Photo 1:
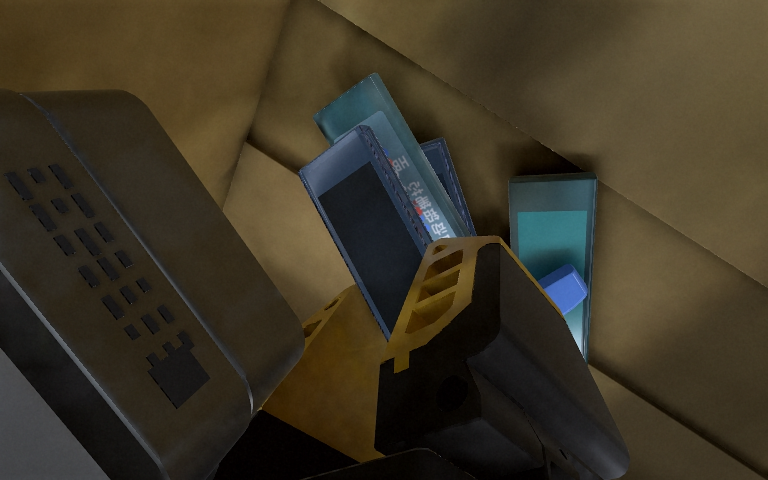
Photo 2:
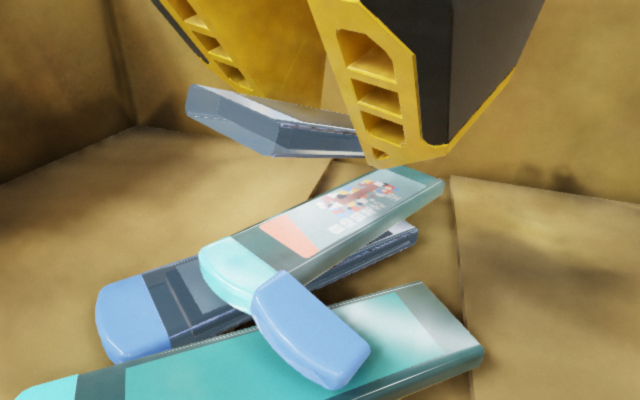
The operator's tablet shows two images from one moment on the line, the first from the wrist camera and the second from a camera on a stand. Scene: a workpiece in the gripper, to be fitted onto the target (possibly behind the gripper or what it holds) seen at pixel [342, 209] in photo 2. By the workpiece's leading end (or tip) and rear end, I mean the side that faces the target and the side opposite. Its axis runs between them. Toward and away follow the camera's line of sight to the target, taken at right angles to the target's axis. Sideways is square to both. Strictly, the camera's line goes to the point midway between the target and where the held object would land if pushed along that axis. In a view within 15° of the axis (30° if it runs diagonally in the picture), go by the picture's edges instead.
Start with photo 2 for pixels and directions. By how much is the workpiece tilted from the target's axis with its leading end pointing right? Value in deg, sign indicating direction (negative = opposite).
-13
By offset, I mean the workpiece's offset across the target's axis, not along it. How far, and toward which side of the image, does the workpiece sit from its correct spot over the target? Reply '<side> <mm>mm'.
left 3.4mm
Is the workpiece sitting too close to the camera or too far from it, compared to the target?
Too close
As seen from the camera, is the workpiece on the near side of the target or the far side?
near
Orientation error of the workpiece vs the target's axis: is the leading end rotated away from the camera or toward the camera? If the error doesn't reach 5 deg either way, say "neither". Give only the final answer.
toward
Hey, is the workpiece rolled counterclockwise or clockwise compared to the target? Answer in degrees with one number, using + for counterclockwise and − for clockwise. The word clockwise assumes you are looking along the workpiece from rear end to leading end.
4
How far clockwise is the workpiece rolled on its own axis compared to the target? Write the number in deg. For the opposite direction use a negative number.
-4
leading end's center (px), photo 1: (405, 272)
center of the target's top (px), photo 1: (415, 223)
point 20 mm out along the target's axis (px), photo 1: (401, 247)
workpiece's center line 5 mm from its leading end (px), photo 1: (399, 276)
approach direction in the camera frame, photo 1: [0.32, -0.46, 0.83]
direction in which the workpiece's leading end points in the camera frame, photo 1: [0.42, -0.17, 0.89]
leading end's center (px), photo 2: (339, 143)
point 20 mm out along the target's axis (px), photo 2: (347, 161)
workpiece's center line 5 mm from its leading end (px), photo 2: (343, 129)
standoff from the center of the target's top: 28.7 mm
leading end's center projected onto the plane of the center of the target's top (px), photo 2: (332, 215)
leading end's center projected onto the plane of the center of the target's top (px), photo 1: (424, 235)
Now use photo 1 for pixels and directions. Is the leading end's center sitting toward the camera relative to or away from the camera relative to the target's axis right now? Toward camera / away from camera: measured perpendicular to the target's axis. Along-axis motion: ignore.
away
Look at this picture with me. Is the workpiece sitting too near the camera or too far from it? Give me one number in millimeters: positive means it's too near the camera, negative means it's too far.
-2.9 mm
